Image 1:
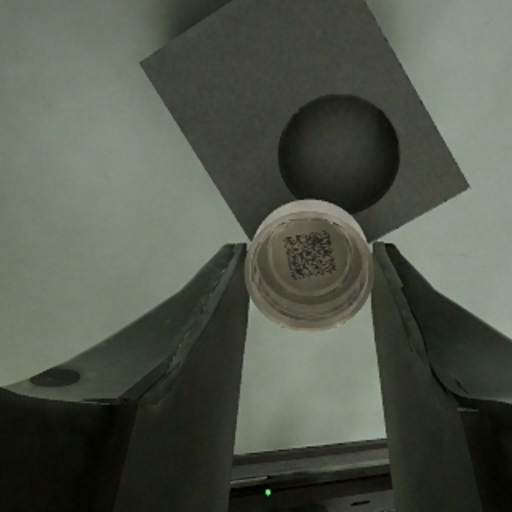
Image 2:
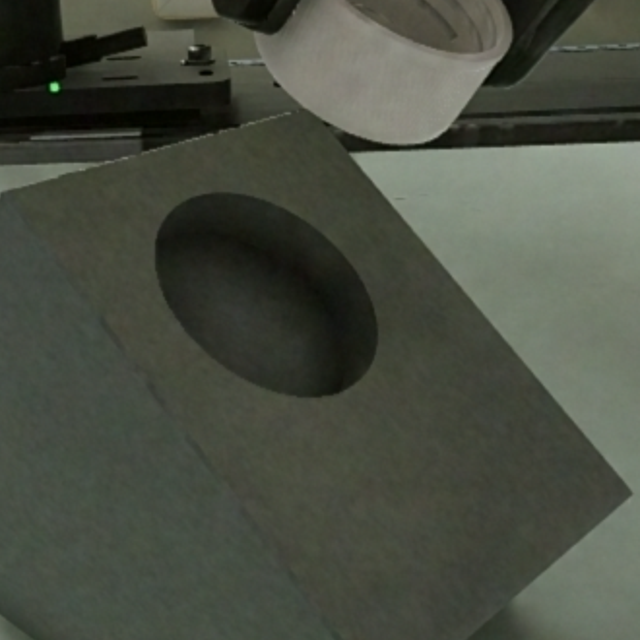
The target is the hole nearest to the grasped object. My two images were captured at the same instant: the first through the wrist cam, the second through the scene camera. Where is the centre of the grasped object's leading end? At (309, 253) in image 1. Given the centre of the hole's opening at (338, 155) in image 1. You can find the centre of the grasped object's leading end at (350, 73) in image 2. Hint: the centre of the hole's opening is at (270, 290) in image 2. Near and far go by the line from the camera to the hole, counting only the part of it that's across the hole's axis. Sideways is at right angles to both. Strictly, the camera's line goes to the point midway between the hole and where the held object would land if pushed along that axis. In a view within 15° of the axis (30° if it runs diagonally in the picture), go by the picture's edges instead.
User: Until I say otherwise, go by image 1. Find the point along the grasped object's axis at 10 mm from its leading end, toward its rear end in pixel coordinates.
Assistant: (309, 267)
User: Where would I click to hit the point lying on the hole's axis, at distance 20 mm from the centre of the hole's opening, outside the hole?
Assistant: (336, 165)
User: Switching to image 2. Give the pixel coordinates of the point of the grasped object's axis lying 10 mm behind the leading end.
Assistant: (389, 7)
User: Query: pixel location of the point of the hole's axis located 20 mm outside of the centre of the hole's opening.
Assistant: (352, 187)
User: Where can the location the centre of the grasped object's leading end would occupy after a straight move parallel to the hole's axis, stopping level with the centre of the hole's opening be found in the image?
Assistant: (279, 173)
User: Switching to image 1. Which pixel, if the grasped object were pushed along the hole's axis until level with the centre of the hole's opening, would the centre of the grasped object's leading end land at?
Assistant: (314, 235)
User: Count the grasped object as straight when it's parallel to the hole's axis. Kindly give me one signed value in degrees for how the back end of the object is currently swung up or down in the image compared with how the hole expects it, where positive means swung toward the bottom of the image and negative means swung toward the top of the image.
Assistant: +4°
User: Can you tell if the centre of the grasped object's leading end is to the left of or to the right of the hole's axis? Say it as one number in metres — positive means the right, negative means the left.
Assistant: -0.0064
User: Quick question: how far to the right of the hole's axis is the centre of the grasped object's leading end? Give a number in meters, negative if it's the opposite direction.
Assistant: -0.0064
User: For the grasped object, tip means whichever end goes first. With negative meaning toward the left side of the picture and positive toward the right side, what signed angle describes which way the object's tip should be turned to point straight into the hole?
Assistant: +3°
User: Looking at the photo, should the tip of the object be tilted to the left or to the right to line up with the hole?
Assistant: To the right.
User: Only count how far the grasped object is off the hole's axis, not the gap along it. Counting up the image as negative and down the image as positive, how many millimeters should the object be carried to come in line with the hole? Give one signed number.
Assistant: -22.8 mm
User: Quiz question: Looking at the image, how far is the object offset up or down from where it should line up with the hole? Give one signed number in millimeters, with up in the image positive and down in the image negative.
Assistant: -22.8 mm
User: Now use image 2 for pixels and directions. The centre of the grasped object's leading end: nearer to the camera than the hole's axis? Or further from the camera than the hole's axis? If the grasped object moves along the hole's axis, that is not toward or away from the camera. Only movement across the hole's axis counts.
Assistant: further
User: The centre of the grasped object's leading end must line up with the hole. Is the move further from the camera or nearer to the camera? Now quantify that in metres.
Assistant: nearer, 0.0220 m
